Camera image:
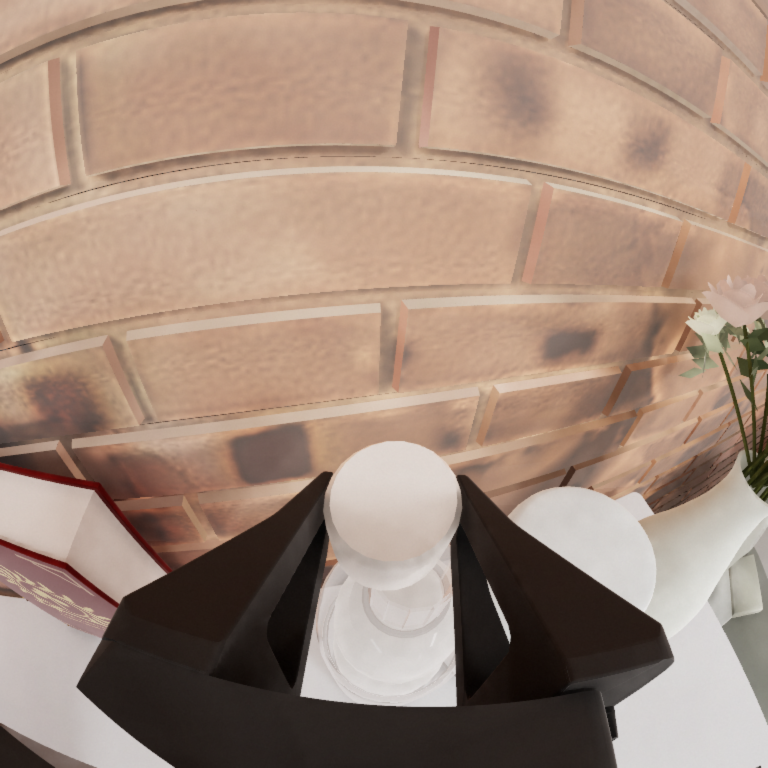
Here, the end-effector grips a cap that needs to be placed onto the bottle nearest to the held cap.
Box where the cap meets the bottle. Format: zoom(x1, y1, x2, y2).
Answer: zoom(220, 440, 450, 670)
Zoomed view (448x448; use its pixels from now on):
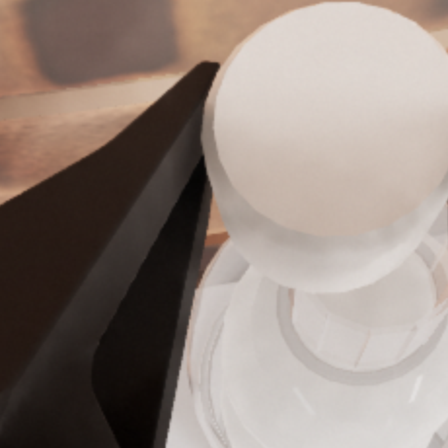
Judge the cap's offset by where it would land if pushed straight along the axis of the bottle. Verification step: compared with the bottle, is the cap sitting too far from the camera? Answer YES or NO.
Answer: YES
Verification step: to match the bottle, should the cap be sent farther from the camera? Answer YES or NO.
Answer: NO
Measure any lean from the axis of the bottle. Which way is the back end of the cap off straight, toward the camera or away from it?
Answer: Toward the camera, by 10°.
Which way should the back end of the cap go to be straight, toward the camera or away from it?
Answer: Away from the camera, by 10°.
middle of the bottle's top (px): [379, 253]
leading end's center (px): [329, 182]
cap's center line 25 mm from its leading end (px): [336, 126]
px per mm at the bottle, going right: 5.5
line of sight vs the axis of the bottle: 23°
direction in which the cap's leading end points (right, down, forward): [-0.03, 0.64, 0.77]
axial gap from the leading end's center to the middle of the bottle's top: 18.4 mm
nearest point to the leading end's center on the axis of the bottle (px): [394, 211]
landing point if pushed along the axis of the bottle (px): [322, 227]
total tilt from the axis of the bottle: 10°
